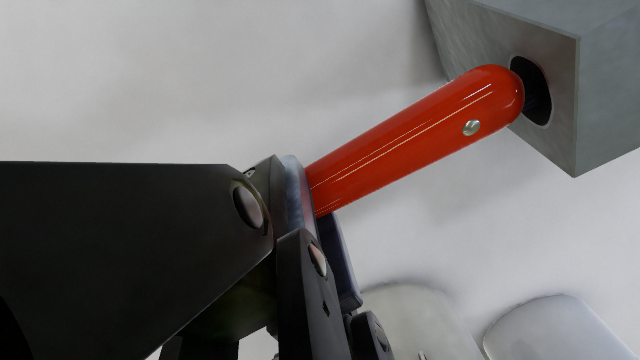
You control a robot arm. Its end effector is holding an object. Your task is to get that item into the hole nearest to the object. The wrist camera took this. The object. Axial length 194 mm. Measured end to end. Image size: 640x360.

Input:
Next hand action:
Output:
Move the object 3.2 mm down in the image. Then slide it straight in.
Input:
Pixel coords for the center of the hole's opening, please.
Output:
(529, 92)
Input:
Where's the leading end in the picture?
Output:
(518, 83)
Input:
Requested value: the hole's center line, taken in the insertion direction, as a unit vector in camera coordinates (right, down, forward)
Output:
[0.86, -0.47, -0.17]
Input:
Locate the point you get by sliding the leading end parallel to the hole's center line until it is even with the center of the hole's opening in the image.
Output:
(522, 81)
